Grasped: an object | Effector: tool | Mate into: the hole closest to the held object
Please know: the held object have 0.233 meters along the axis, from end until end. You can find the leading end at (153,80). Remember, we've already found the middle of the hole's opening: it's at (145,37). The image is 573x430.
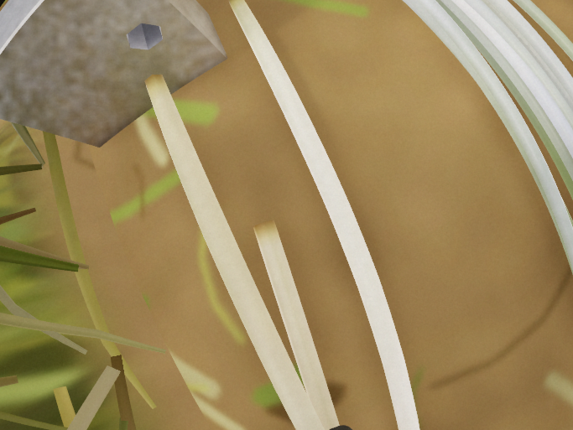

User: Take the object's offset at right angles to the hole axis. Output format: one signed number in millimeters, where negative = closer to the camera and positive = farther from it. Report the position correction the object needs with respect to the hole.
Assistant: -2.1
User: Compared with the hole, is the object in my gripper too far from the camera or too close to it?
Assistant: It's too far from the camera.
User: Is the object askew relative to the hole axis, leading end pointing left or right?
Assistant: left
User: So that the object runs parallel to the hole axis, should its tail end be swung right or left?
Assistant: left
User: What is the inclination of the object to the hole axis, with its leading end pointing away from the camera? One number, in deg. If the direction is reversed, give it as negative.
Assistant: -1
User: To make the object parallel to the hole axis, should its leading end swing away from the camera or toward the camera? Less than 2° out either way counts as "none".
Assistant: none
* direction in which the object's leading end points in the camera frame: [-0.44, -0.89, 0.11]
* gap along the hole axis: 11.3 mm
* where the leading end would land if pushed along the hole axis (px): (144,44)
